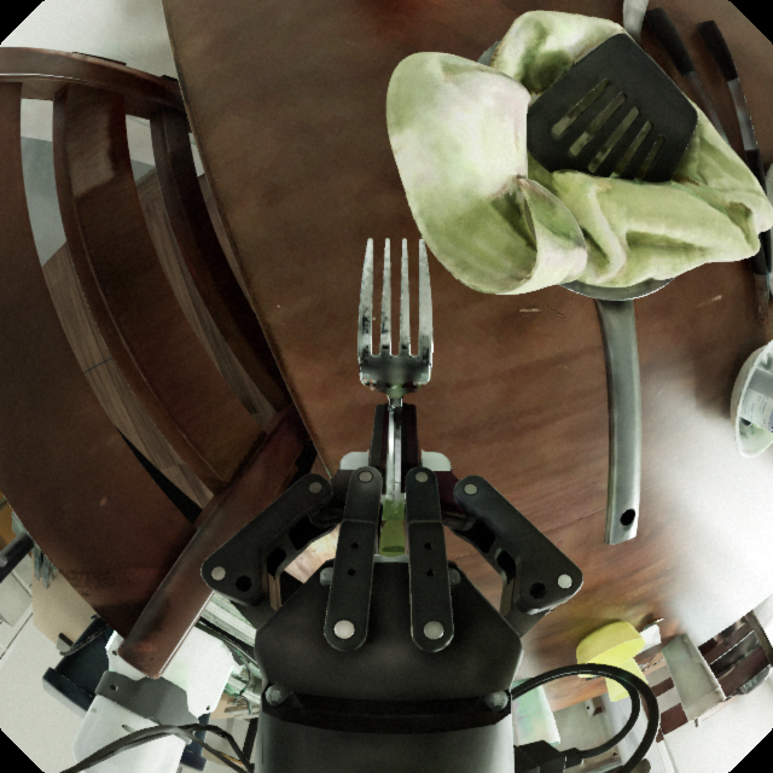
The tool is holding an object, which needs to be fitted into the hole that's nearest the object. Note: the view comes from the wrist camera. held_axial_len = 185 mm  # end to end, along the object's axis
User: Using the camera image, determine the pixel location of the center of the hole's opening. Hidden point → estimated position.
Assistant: (397, 548)

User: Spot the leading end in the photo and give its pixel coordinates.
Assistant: (393, 519)

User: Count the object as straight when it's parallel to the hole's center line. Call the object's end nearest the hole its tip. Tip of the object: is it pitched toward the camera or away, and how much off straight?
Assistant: Away, 22°

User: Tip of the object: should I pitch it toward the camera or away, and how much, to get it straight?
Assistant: Toward, 22°

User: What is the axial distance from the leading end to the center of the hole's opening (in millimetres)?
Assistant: 27.8 mm

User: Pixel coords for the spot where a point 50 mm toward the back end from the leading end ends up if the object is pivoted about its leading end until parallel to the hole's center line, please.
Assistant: (395, 459)

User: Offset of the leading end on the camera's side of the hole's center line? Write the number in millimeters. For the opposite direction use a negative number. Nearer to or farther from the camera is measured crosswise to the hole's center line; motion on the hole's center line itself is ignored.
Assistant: -1.9

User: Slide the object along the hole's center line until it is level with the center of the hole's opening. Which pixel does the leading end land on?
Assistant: (392, 546)

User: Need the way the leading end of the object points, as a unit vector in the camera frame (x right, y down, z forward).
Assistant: [0.01, 0.74, 0.68]

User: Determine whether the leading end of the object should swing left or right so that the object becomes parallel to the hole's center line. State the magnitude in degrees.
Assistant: 0°

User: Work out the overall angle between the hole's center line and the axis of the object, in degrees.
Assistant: 22°
